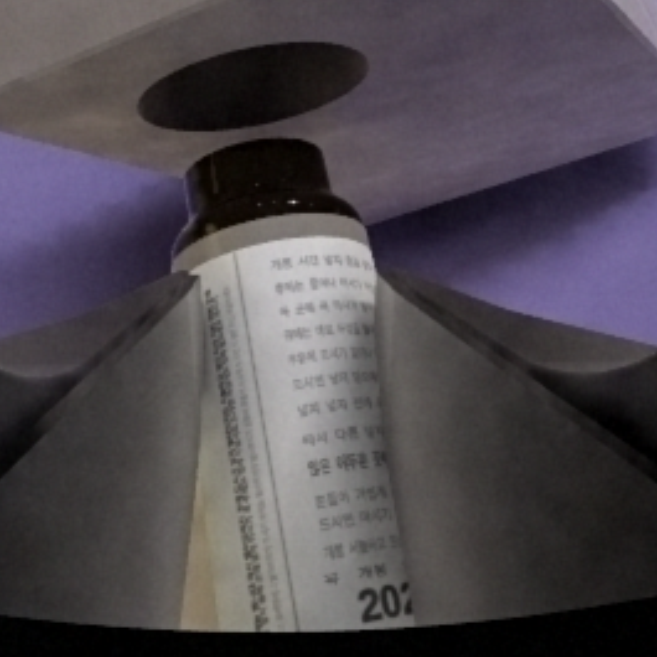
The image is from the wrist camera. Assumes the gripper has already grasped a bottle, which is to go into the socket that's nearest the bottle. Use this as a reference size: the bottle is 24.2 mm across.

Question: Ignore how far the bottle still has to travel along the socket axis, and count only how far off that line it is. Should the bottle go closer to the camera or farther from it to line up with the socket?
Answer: Closer
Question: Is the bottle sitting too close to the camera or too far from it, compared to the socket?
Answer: Too far
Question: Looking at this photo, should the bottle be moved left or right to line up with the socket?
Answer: It should be moved right.
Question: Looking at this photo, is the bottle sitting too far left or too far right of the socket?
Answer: It's sitting too far left.
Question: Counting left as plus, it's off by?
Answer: 2 mm
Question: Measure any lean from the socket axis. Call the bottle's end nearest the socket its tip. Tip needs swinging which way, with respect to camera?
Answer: Toward the camera.
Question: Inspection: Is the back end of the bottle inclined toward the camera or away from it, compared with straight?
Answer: The back end is inclined 7° toward the camera.
